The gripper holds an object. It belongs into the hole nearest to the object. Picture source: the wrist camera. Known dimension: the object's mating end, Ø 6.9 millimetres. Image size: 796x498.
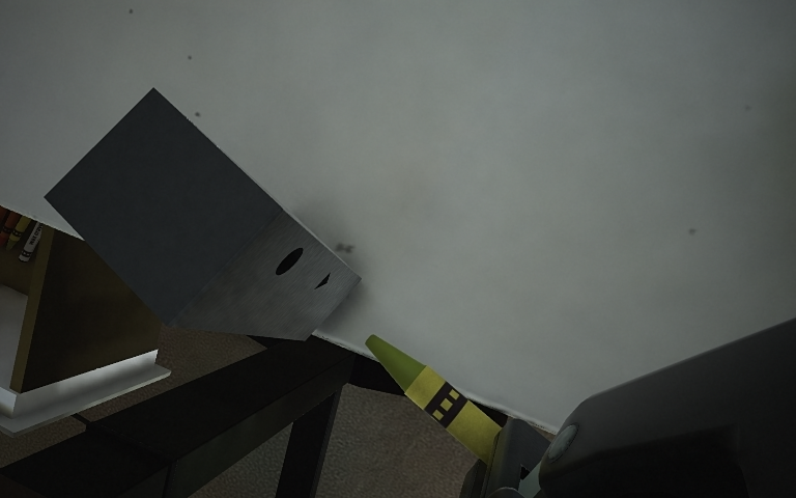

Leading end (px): (368, 338)
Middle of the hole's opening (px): (289, 261)
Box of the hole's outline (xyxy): [275, 247, 303, 275]
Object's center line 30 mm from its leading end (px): (476, 430)
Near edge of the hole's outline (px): (285, 257)
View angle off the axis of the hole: 72 degrees
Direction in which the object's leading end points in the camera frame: [-0.76, -0.61, 0.20]
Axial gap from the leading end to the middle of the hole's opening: 22 mm
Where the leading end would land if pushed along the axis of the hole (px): (297, 270)

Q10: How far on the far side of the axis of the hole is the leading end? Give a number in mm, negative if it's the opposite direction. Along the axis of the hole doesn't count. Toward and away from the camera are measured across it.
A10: 9

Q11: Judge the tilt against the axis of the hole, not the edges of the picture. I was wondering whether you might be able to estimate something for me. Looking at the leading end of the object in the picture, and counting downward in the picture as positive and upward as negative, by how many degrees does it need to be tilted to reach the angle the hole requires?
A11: -3°
